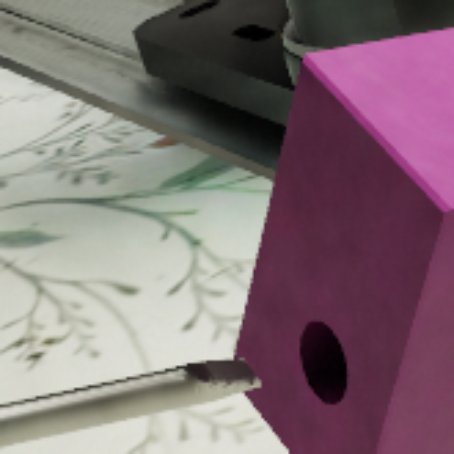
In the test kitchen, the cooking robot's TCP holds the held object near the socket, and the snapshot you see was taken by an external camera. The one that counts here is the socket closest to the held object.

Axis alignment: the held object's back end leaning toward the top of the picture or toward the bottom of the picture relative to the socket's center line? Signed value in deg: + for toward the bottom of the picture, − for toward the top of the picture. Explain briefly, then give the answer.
Leading end at [251, 371]
30 mm back along its center line: [21, 421]
If it were straight, that would be at [23, 427]
The difference has a component of 6.1 px toward the top of the picture
At about 8.93 px/mm, that's 6.1 / 8.93 = 0.7 mm
Its back end leans asin(0.7 / 30) = 1° that way, so its leading end points toward the bottom of the picture
Answer: -1

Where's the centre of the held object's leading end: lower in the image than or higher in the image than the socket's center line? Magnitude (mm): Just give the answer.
1.0 mm higher

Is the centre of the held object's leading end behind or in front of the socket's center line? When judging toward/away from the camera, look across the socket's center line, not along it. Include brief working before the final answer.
Leading end at [251, 371], socket at [323, 362]
Gap along the axis ≈ 11.6 mm
Pushed straight in, it lands at [333, 351]
Its miss has a component of 12.1 px toward the viewer
Scale that way ≈ 4.24 px/mm
Offset = 12.1 / 4.24 = 2.9 mm
Answer: in front
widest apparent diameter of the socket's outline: 86 px
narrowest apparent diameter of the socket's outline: 44 px
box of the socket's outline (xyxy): [300, 320, 347, 404]
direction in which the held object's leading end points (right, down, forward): [0.89, -0.15, 0.43]
